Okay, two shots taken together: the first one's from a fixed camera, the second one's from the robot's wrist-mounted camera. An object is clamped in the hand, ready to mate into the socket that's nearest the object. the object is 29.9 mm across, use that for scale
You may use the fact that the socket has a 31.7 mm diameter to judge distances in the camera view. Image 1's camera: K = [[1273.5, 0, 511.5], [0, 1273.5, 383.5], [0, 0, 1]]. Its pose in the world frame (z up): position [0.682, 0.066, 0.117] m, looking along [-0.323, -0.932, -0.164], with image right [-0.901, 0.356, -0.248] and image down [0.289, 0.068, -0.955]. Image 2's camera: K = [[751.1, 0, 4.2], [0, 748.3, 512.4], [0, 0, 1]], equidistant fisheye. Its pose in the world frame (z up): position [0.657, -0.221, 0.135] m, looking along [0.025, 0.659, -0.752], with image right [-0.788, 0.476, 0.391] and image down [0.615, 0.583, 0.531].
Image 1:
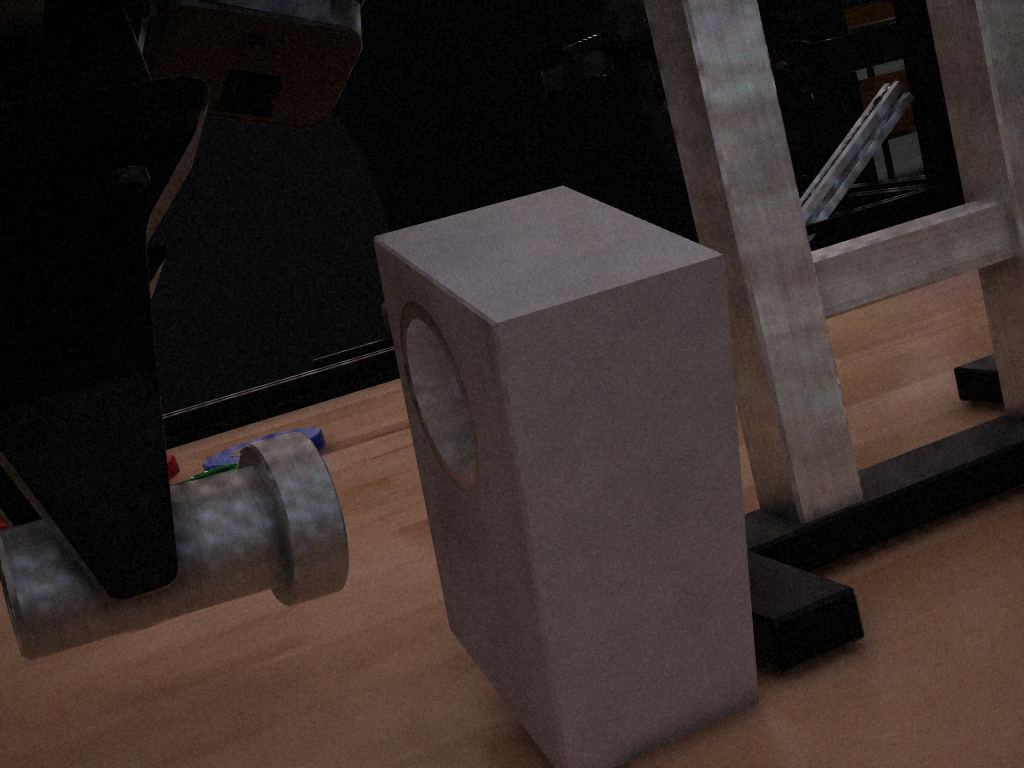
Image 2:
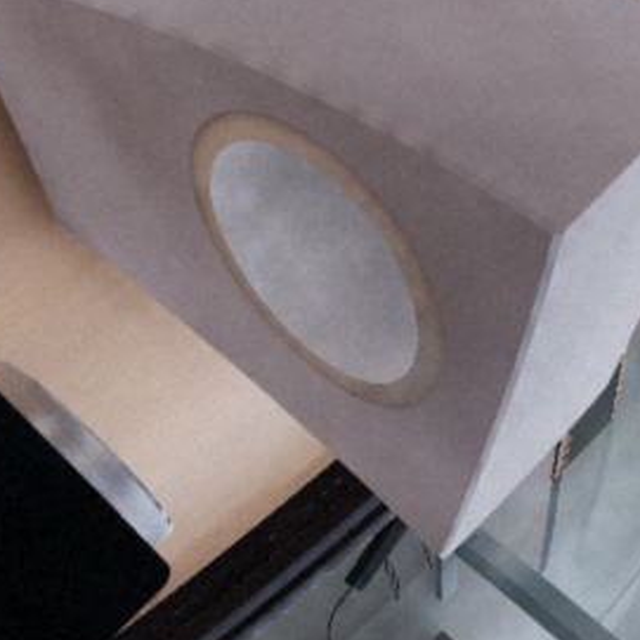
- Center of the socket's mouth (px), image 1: (437, 397)
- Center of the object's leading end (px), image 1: (318, 511)
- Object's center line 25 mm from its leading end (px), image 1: (182, 548)
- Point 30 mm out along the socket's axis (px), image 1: (291, 443)
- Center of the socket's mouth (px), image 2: (307, 266)
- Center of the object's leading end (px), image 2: (85, 444)
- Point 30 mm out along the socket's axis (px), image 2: (99, 428)
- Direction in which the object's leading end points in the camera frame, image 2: [0.70, -0.71, -0.03]
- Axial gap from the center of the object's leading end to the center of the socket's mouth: 30.3 mm
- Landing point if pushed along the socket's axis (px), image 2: (266, 304)
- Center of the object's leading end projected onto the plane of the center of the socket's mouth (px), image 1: (470, 459)
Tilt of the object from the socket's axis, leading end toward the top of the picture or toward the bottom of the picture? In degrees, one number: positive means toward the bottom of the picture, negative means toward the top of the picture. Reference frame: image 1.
3
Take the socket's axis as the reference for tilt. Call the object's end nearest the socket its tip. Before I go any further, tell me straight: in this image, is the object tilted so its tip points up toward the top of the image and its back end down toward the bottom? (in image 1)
No
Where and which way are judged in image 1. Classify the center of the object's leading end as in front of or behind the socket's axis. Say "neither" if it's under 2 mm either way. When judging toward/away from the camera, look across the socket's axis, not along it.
In front
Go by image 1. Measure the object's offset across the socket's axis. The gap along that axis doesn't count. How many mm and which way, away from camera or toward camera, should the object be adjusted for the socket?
8.3 mm away from the camera.
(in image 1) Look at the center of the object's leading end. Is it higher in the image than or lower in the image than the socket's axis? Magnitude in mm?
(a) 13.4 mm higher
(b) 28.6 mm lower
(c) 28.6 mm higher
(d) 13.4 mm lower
d
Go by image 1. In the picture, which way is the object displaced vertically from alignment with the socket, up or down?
Down
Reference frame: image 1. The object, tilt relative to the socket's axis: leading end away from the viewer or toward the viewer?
Away
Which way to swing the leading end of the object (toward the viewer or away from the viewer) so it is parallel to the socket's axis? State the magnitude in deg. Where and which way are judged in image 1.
7 degrees toward
